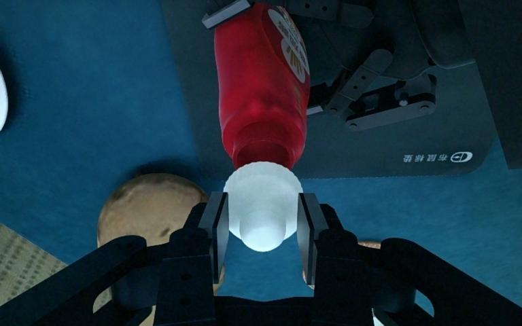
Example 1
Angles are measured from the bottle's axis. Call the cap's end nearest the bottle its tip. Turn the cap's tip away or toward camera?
toward
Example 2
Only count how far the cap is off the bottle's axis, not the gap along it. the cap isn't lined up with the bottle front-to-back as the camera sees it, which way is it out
back, away from the camera
